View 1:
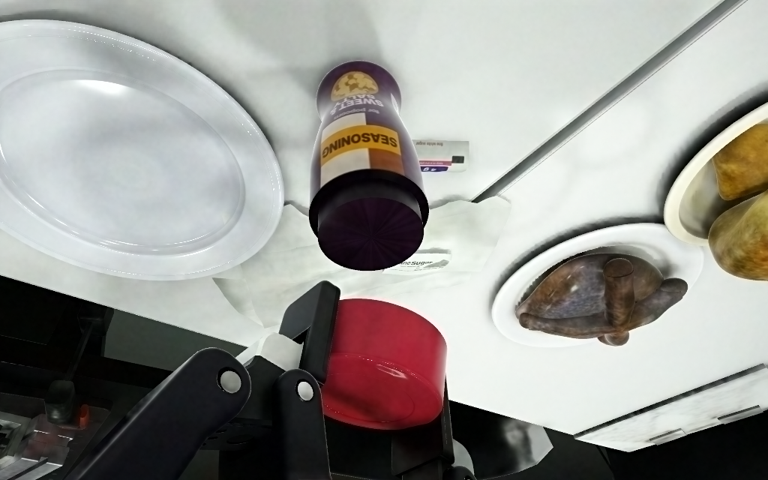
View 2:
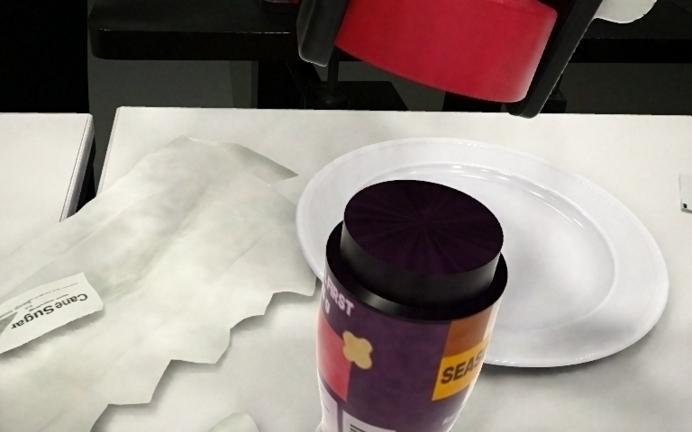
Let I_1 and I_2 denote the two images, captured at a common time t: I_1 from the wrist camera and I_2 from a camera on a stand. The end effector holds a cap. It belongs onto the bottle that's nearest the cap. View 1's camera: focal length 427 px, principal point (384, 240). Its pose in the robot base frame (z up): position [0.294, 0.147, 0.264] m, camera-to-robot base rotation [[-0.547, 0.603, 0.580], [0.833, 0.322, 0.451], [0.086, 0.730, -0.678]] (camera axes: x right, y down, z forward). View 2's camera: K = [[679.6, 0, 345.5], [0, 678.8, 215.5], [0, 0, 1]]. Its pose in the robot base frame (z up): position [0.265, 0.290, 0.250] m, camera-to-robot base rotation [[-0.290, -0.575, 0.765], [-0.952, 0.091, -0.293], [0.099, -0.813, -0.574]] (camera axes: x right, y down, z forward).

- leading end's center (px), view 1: (375, 342)
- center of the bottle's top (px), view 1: (371, 237)
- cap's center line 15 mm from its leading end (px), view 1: (366, 382)
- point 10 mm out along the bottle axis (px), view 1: (373, 256)
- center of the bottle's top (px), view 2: (423, 222)
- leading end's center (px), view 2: (424, 62)
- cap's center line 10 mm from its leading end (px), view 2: (438, 20)
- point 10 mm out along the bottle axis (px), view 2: (430, 191)
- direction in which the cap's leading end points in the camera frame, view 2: [-0.28, 0.87, 0.41]
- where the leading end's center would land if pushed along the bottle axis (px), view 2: (399, 205)
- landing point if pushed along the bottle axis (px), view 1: (368, 253)
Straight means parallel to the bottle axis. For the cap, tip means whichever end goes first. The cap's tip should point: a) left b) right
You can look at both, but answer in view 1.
a
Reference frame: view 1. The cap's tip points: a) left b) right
b
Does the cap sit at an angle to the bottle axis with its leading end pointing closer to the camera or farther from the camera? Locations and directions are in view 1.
farther
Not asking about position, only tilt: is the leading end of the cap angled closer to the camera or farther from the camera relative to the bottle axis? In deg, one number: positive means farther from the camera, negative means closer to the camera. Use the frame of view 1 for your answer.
3
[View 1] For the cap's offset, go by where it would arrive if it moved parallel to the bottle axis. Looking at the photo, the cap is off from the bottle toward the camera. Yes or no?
No
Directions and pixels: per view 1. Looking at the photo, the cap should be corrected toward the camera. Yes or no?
Yes
